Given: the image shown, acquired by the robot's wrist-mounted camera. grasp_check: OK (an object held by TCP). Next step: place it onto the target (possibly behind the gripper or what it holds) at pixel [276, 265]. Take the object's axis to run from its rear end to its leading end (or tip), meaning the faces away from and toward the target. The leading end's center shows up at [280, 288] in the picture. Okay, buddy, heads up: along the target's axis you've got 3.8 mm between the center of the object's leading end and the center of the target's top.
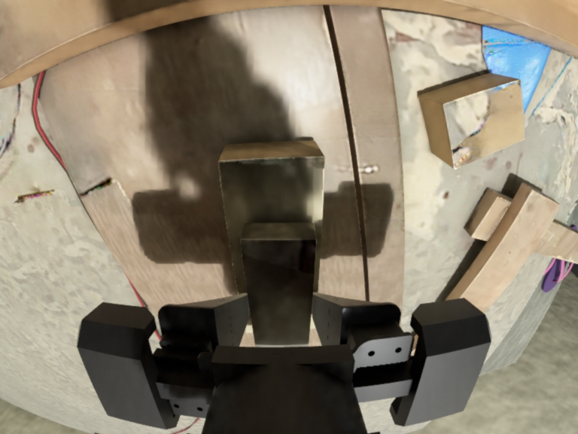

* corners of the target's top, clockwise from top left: [216, 160], [326, 155], [315, 329], [245, 333]
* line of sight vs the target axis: 40°
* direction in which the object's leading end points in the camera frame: [0.00, -0.51, 0.86]
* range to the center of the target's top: 19.4 cm
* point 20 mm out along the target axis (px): [278, 285]
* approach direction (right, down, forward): [-0.08, -0.50, 0.86]
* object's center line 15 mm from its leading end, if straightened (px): [282, 303]
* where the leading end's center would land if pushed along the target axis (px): [280, 284]
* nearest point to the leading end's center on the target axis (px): [276, 268]
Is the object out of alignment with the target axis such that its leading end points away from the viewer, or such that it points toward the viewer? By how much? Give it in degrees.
0°
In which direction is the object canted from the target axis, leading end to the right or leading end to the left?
right
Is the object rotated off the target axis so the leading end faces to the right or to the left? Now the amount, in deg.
right, 4°
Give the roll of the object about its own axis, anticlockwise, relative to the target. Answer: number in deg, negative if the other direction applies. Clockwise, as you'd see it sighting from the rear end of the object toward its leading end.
-1
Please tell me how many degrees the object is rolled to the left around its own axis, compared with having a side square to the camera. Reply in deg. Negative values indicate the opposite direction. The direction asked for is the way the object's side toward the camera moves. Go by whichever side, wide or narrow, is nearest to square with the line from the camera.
2
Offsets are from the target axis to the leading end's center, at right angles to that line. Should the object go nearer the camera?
Yes
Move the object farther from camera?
No
